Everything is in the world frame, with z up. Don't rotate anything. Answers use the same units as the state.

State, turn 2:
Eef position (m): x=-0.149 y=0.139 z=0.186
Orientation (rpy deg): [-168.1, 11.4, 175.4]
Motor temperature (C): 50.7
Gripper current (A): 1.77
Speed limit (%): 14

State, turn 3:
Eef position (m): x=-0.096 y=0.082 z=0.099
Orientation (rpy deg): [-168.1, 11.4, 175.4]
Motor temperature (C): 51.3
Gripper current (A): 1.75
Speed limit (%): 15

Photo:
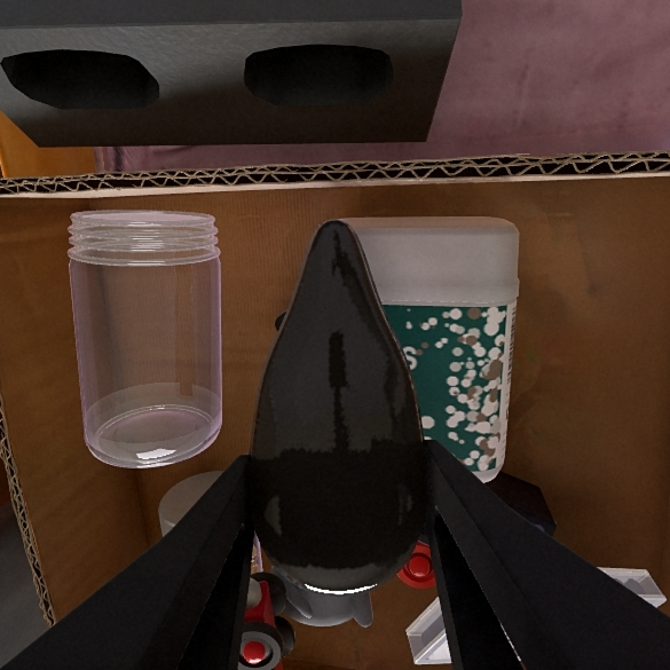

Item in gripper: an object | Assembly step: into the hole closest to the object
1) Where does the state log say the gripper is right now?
x=-0.096 y=0.082 z=0.099
